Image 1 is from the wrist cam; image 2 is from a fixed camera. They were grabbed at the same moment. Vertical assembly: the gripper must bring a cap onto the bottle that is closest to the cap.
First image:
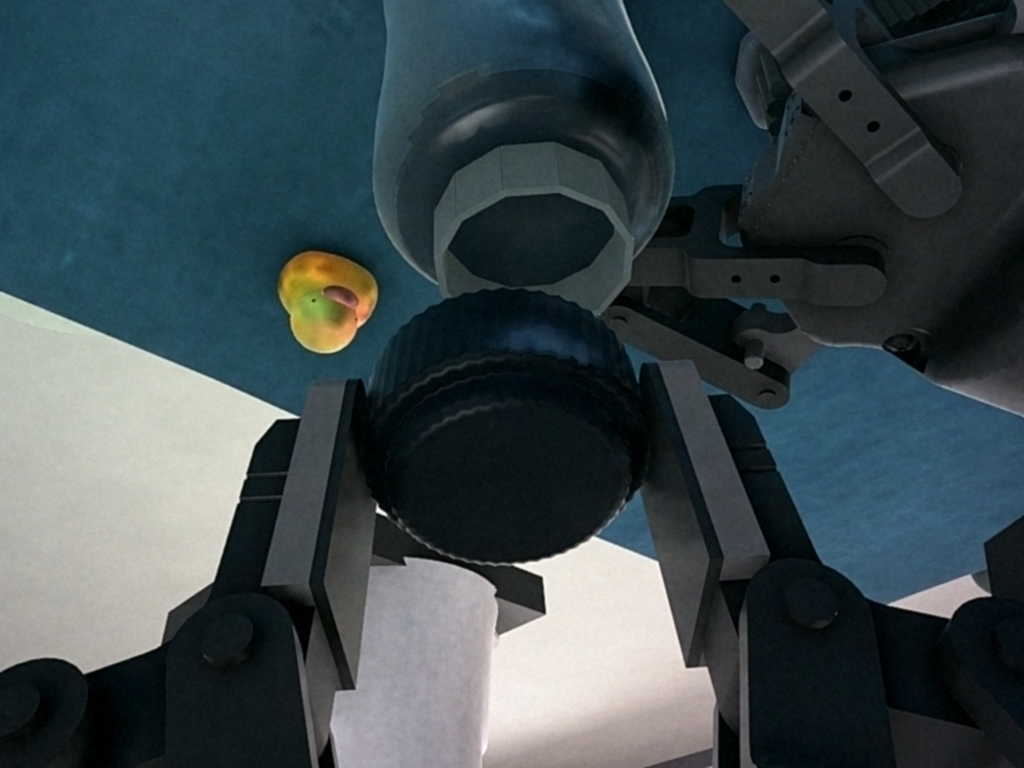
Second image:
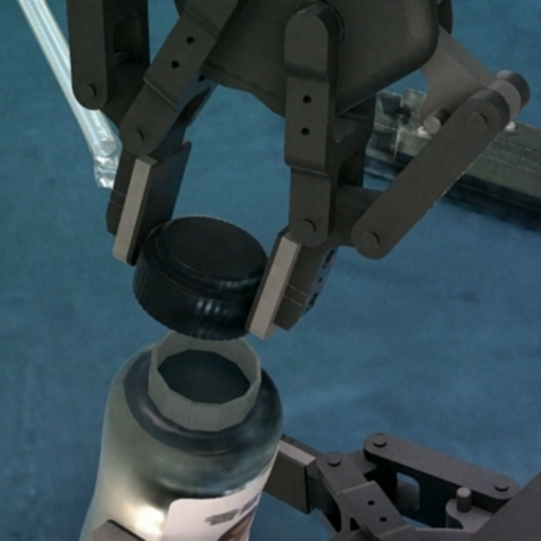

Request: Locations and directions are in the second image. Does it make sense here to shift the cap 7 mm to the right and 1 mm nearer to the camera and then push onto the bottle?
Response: No. Tilt the cap's rear end 4.2 degrees to the left and 11.2 degrees nearer to the camera, pivoting on its leading end. Then make that move, and slide it straight on.
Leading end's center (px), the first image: [502, 398]
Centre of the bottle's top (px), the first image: [533, 268]
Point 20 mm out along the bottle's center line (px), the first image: [543, 353]
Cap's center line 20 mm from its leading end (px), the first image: [508, 492]
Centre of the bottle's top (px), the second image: [206, 363]
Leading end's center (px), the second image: [197, 298]
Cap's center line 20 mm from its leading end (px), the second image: [214, 246]
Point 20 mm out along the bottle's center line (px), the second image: [216, 322]
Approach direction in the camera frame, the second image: [-0.18, 0.69, 0.70]
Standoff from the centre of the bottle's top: 27 mm
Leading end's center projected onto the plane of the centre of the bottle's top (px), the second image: [185, 356]
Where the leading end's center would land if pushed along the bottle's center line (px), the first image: [494, 277]
